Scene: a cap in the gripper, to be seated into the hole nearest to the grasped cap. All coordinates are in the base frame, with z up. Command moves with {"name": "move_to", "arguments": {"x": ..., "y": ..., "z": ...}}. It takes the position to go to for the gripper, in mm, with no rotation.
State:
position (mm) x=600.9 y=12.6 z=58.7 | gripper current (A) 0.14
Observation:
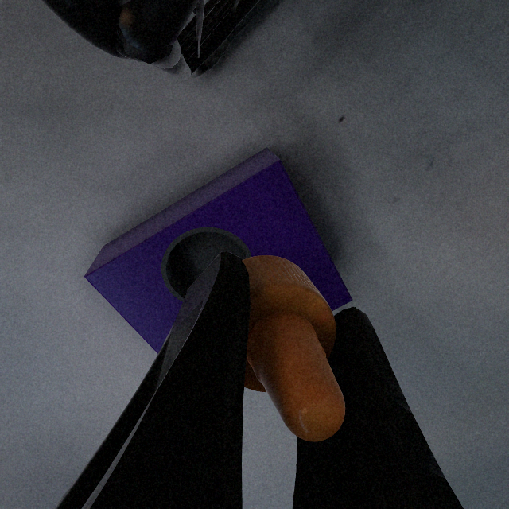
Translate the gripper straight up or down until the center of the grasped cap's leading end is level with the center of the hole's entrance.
{"name": "move_to", "arguments": {"x": 600.9, "y": 12.6, "z": 21.2}}
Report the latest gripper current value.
0.14 A
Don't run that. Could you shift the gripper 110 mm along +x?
{"name": "move_to", "arguments": {"x": 710.9, "y": 12.6, "z": 58.7}}
